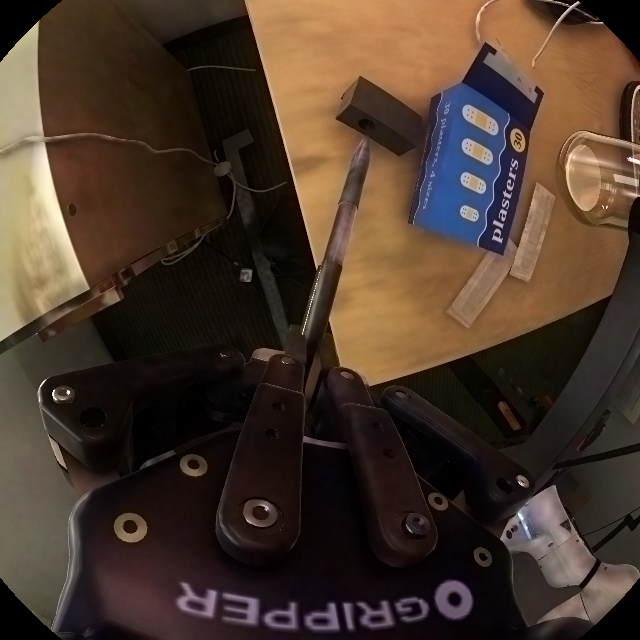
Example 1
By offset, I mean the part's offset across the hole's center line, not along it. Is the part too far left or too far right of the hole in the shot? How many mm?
Right, 2 mm
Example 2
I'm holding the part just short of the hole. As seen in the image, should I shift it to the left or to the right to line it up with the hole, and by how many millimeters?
To the left, 2 mm
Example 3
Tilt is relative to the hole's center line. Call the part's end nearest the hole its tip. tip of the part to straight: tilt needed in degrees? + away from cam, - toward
-3°
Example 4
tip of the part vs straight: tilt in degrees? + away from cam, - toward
+3°
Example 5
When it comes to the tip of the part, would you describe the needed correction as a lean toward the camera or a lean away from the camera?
Toward
